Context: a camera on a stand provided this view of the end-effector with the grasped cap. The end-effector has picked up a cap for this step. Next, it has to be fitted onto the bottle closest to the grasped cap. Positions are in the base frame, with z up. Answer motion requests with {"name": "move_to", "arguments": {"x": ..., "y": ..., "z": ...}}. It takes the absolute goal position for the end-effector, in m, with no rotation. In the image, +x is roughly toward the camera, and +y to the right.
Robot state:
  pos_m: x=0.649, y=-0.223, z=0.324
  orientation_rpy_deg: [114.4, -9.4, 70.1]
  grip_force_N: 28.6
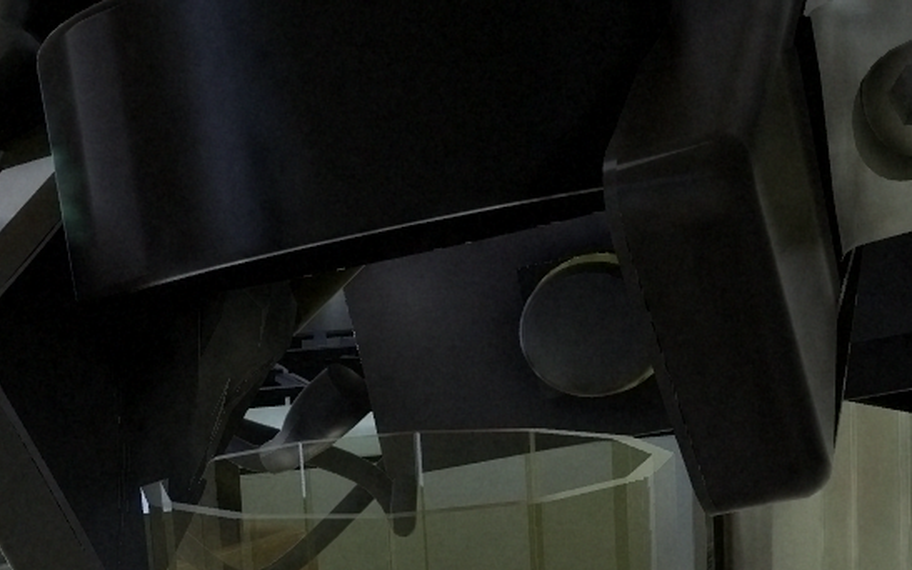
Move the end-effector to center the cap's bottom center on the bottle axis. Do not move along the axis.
{"name": "move_to", "arguments": {"x": 0.649, "y": -0.223, "z": 0.324}}
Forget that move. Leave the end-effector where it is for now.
{"name": "move_to", "arguments": {"x": 0.649, "y": -0.223, "z": 0.324}}
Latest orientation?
[114.4, -9.4, 70.1]
